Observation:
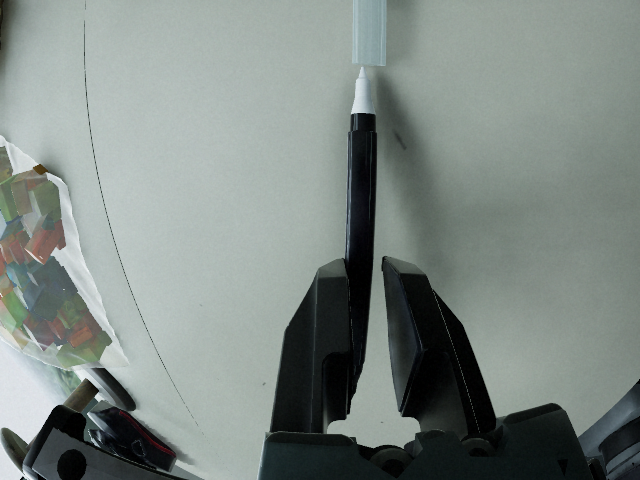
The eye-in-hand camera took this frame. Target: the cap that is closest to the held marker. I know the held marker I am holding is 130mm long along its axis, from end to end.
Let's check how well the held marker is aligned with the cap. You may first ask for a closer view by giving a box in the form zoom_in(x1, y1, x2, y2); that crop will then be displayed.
zoom_in(310, 40, 410, 140)
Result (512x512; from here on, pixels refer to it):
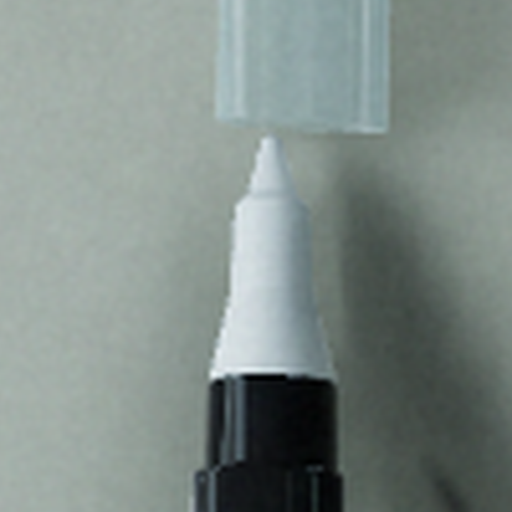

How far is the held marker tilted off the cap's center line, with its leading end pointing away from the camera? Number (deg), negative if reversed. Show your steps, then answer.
If it were straight, the held marker would be seen about 87° from end-on
It's seen about 70° from end-on
Its rear end leans 87 - 70 = 17° towards the camera, so its leading end points away from the camera
Answer: 17

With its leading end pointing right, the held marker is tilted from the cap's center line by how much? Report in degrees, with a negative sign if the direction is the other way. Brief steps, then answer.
Leading end at [272, 134]
20 mm back along its center line: [272, 424]
If it were straight, that would be at [264, 425]
The difference has a component of 9.0 px right
At about 15.28 px/mm, that's 9.0 / 15.28 = 0.6 mm
Its rear end leans asin(0.6 / 20) = 2° that way, so its leading end points left
Answer: -2
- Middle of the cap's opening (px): [303, 126]

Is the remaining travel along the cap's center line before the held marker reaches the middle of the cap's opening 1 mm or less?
Yes
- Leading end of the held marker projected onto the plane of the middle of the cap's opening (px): [272, 126]
